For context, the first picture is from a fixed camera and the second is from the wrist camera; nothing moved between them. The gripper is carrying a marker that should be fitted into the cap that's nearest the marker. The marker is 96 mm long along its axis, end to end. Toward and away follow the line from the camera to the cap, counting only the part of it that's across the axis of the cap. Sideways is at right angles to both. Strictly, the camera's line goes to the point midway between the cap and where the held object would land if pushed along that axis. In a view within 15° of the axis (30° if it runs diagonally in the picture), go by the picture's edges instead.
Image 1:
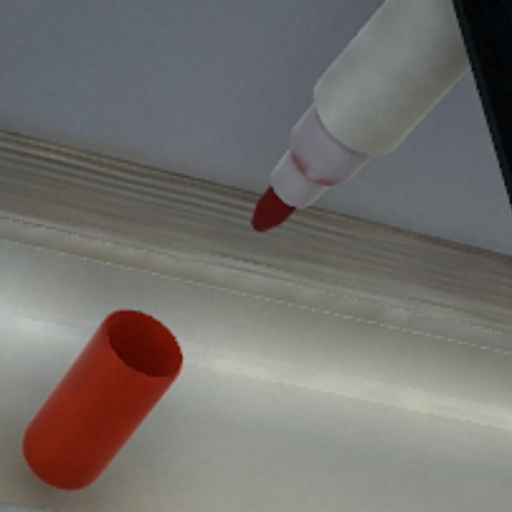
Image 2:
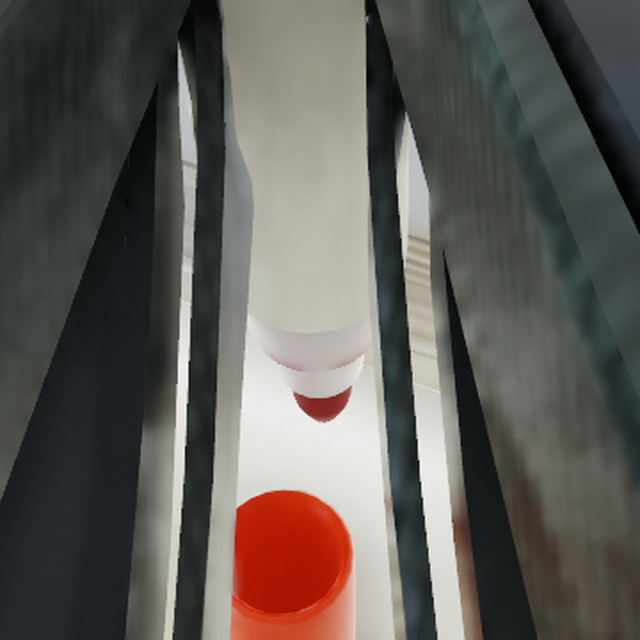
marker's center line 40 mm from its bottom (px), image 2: [293, 28]

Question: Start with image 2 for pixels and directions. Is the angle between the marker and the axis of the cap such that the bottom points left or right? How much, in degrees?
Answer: right, 1 degree

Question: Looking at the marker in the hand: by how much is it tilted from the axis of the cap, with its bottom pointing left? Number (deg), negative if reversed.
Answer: -1
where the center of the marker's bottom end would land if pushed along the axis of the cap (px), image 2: [332, 553]
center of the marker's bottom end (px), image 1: [256, 227]
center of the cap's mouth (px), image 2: [282, 552]
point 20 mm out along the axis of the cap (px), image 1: [228, 234]
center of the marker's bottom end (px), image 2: [324, 412]
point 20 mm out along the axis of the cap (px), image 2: [267, 417]
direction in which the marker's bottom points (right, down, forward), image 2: [0.01, 0.66, 0.75]

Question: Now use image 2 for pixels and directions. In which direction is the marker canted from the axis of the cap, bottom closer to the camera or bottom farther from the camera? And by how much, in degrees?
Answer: farther, 3 degrees

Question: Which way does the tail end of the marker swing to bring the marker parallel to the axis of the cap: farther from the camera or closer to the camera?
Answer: farther
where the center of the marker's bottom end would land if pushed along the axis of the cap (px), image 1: [168, 340]
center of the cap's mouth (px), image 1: [143, 344]
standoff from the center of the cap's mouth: 20.7 mm

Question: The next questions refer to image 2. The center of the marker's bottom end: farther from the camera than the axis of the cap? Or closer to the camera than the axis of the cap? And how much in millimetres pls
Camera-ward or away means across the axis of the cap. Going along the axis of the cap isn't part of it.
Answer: closer, 0.5 mm
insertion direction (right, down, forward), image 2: [0.01, 0.70, 0.71]

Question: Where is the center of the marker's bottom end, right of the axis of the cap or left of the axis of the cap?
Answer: right
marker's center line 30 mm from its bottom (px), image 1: [405, 58]

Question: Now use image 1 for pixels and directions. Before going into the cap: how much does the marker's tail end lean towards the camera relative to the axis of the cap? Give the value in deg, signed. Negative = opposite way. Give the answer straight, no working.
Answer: 2
